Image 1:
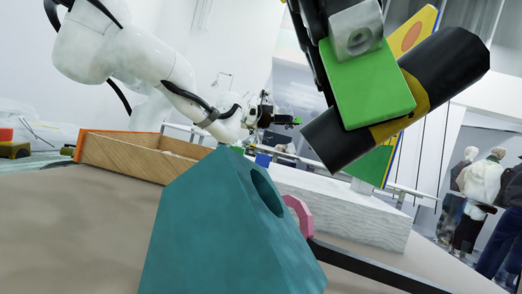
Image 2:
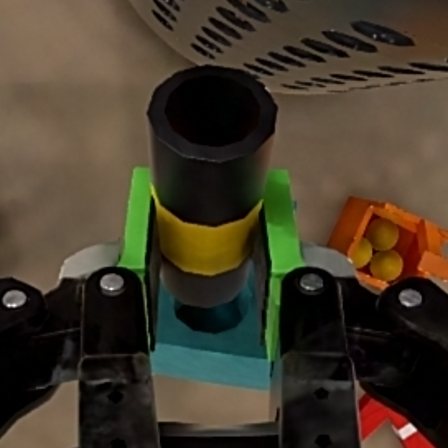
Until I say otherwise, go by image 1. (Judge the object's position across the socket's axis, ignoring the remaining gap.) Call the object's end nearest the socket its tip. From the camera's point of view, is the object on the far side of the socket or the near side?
The far side
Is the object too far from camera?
Yes
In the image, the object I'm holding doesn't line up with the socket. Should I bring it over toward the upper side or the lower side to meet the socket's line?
lower
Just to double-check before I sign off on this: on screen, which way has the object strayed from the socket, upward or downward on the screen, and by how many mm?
Upward, 3.2 mm
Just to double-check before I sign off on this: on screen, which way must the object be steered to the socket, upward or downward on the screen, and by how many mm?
Downward, 3.2 mm
